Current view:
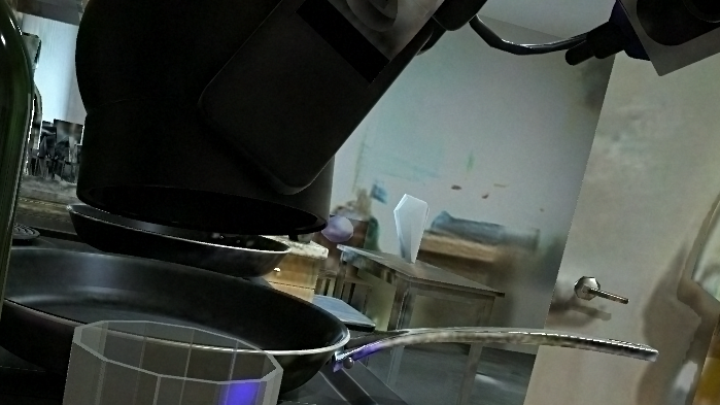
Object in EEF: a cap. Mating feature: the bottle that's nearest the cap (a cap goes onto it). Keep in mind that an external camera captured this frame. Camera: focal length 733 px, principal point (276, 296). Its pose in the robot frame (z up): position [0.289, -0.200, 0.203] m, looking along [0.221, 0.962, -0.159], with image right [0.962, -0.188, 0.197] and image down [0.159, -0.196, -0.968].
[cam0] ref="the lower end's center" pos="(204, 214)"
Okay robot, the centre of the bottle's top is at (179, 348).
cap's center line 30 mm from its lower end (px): (220, 60)
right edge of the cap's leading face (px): (326, 229)
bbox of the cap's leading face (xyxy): [75, 185, 328, 236]
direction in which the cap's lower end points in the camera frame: [-0.10, 0.99, -0.06]
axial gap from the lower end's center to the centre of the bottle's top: 27 mm
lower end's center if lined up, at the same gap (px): (203, 214)
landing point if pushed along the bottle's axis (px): (179, 349)

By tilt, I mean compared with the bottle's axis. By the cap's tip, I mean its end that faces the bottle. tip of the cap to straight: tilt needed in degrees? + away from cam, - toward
+13°

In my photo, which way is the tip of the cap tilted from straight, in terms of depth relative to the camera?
Toward the camera

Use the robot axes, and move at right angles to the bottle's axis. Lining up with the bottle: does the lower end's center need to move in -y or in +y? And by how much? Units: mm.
0 mm

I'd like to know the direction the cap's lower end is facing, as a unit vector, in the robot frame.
[0.05, -0.23, -0.97]

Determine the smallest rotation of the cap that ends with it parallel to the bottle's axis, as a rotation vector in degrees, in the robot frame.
[14, 3, 0]

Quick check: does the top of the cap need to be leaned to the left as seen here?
No.

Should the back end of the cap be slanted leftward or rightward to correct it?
It should be slanted rightward.
